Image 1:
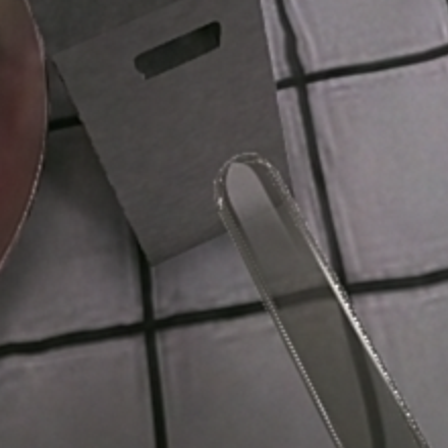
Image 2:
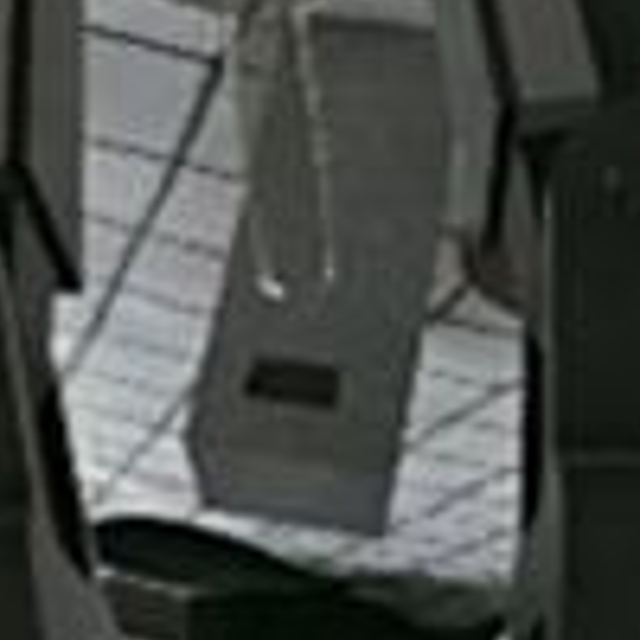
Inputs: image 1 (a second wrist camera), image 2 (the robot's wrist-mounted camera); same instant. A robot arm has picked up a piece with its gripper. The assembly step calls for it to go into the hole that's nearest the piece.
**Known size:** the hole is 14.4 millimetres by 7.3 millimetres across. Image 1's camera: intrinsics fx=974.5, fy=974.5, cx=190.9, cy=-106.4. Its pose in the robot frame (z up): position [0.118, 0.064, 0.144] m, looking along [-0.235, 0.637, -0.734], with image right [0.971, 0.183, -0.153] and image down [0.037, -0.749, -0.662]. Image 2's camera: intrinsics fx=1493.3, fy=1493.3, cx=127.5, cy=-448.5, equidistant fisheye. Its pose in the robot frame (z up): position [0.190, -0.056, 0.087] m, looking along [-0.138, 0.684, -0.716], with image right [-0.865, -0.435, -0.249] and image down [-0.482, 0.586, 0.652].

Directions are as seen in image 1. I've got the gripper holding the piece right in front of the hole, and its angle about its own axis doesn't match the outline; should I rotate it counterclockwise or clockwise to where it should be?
Rotate it 18.6° clockwise.
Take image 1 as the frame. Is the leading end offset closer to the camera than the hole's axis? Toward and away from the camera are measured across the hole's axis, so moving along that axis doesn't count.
no
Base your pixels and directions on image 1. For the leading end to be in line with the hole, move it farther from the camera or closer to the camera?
closer
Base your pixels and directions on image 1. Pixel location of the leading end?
x=233, y=162
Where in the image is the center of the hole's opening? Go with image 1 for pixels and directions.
x=179, y=51
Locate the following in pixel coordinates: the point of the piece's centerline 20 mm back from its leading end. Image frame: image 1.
x=296, y=280
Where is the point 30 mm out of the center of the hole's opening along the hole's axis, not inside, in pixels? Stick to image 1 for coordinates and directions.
x=264, y=221
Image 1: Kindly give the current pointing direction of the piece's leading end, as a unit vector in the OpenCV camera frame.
[-0.40, -0.62, 0.67]
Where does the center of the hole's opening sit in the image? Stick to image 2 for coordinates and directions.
x=293, y=382
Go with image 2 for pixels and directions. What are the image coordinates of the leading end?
x=299, y=287
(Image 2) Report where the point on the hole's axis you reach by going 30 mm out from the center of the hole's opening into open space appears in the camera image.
x=289, y=317
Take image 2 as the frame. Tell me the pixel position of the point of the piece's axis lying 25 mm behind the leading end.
x=291, y=224
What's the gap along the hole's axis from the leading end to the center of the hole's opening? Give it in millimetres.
15.4 mm
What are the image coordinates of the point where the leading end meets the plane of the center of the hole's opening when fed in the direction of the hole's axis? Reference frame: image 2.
x=300, y=322
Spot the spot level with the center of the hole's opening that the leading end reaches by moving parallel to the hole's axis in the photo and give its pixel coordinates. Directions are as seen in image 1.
x=194, y=82
